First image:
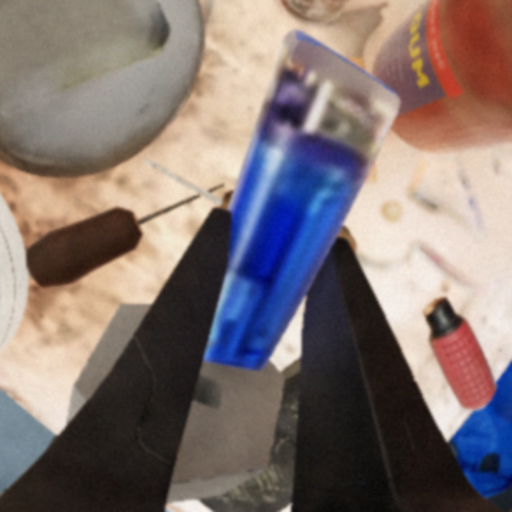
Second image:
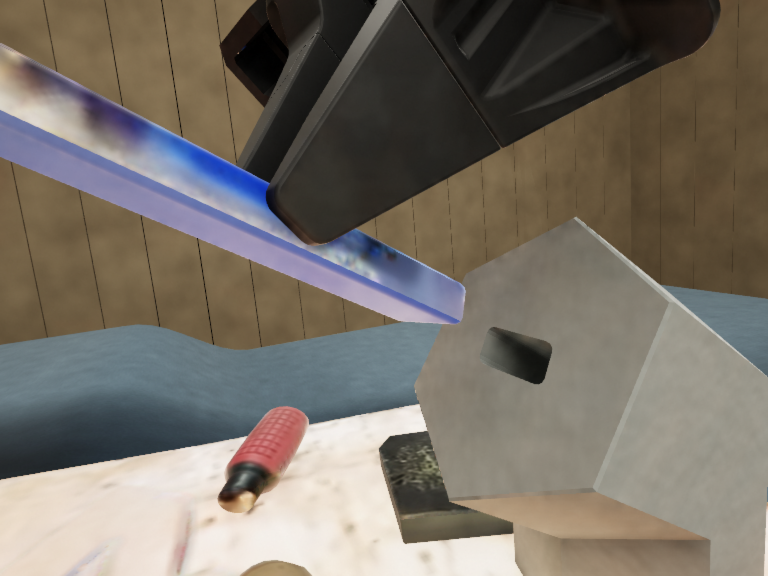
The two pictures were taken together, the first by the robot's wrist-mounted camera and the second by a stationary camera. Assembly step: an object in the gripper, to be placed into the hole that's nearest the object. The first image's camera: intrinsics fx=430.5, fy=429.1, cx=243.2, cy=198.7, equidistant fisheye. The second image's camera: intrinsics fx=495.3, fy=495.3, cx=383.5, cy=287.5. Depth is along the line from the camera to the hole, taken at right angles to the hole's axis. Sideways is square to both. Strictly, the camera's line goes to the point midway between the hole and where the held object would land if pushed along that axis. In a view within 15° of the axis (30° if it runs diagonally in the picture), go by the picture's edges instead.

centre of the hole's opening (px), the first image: (189,384)
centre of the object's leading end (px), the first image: (223,355)
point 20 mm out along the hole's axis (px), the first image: (210,353)
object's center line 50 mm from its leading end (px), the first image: (289,203)
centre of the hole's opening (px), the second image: (513,353)
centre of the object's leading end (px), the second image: (433,305)
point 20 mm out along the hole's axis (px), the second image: (449,317)
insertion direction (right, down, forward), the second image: [0.78, 0.43, 0.45]
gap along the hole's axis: 22.9 mm
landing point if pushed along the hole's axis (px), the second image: (505,346)
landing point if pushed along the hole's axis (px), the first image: (197,390)
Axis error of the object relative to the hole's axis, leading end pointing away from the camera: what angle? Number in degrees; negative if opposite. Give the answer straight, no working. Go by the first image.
-2.9
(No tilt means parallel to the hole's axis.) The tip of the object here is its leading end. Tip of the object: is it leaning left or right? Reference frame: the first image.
Right.
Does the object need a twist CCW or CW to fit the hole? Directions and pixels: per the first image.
It needs a 10.6° twist CW.
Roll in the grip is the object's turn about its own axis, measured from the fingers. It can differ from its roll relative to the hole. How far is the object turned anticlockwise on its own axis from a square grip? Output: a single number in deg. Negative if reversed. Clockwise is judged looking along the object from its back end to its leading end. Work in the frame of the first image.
-0.9
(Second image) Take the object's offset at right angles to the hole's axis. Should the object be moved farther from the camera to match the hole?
No
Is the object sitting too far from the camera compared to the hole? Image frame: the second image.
Yes
